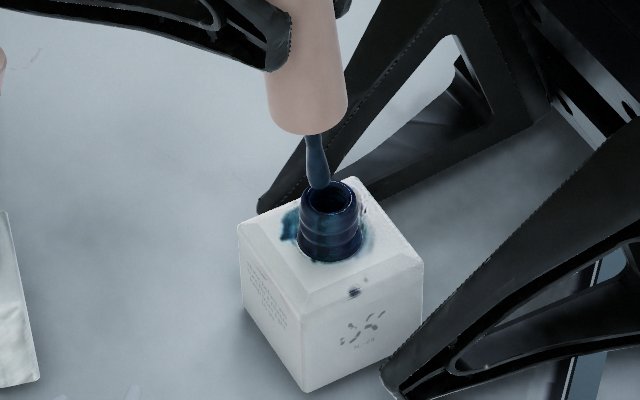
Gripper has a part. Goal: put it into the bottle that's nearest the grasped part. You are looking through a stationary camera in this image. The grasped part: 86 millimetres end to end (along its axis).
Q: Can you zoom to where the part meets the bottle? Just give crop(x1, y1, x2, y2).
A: crop(270, 50, 470, 250)
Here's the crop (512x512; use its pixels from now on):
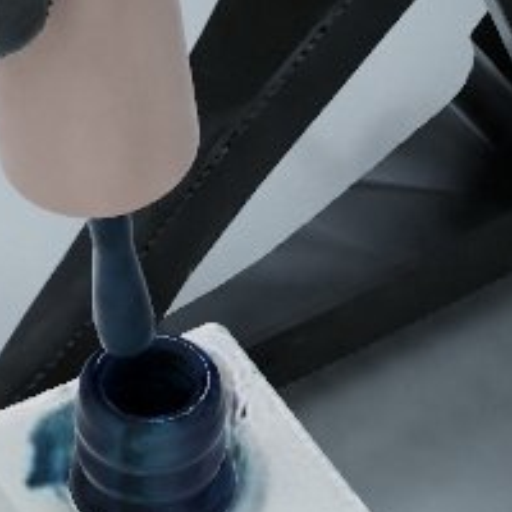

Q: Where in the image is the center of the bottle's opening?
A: x=149, y=377

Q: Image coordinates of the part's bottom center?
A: x=128, y=343

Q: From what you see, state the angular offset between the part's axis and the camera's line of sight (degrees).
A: 38.3

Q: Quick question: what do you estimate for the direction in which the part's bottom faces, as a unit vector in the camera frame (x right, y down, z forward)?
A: [0.09, 0.61, 0.79]

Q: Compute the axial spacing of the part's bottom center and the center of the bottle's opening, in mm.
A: 2.8

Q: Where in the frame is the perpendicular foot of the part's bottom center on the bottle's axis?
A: x=149, y=354

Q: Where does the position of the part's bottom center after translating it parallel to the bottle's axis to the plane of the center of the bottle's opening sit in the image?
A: x=128, y=366

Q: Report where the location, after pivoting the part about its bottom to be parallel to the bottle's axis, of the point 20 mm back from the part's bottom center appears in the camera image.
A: x=123, y=167

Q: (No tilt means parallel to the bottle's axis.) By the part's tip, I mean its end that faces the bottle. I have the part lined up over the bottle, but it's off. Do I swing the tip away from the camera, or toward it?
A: Toward the camera.

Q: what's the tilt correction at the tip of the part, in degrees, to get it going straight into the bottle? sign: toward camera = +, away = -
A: +4.7°

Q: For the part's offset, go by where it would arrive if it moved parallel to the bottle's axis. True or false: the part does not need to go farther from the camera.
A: True

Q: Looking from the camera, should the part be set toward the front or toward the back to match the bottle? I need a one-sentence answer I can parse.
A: It should be set toward the front.

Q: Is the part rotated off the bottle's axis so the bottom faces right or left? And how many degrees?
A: 4.3° right

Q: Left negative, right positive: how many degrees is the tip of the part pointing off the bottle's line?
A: 4.3°

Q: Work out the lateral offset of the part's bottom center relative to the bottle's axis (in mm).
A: 2.1
